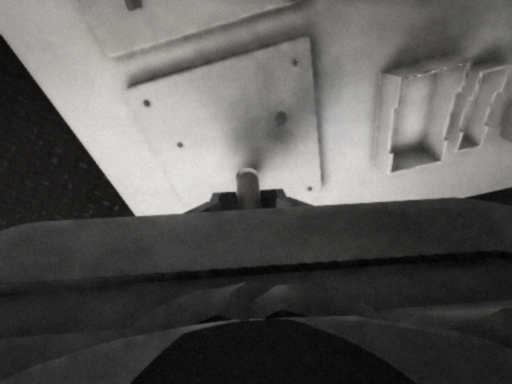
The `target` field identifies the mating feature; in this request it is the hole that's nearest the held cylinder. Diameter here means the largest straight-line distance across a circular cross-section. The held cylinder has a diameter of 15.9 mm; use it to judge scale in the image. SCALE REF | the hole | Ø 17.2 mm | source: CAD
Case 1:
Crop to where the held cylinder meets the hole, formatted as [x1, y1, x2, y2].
[200, 140, 300, 240]
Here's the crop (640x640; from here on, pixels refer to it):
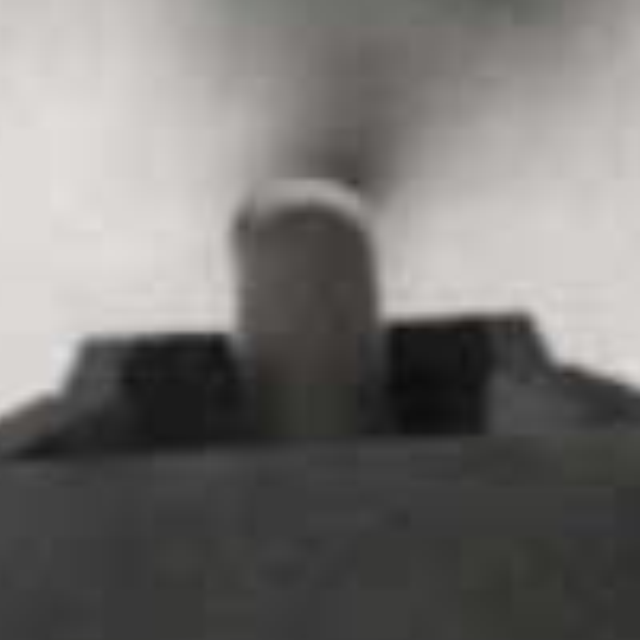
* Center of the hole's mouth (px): (303,243)
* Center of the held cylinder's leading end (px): (305,261)
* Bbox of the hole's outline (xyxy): [231, 179, 376, 304]
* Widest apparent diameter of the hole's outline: 146 px
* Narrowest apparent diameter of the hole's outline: 125 px
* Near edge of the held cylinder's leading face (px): (300,202)
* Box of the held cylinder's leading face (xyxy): [235, 202, 375, 318]
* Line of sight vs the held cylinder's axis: 34°
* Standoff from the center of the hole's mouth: 0.67 cm
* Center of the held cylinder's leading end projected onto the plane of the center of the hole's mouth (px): (303,231)
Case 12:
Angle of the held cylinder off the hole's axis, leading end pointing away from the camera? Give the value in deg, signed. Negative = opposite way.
-2
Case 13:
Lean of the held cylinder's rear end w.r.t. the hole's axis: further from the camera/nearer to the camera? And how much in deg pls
2° further
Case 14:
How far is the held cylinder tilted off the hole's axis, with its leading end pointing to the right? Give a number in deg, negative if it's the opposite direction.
1
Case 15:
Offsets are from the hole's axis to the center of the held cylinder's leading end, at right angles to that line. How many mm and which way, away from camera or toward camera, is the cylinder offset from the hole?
1.6 mm toward the camera.
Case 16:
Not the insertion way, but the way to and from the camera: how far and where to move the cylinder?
1.6 mm farther from the camera
